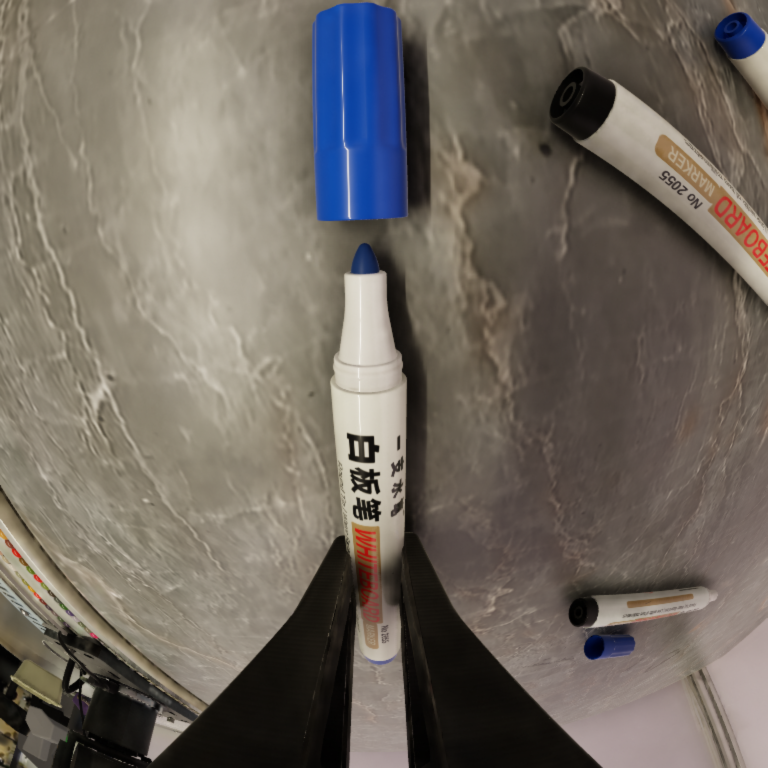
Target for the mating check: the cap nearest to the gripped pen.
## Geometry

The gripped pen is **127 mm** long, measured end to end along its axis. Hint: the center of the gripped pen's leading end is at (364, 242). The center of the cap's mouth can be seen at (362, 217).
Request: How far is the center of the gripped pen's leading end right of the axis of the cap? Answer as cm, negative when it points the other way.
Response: 0.02
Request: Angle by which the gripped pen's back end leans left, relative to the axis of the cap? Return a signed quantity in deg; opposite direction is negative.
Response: 1
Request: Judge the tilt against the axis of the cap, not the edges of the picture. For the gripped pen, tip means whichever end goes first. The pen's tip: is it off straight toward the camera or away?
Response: Away, by 4°.
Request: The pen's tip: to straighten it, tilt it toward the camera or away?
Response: Toward, by 4°.
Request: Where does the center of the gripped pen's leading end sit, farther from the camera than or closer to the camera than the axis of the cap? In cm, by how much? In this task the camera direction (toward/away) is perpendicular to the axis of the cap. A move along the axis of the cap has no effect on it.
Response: Unclear from this view: somewhere between 1.10 cm closer and 0.40 cm farther. A closer look or another angle would help.
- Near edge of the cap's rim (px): (362, 219)
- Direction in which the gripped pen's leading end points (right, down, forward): [-0.01, -0.91, -0.41]
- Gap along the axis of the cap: 0.43 cm
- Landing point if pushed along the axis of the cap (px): (363, 217)
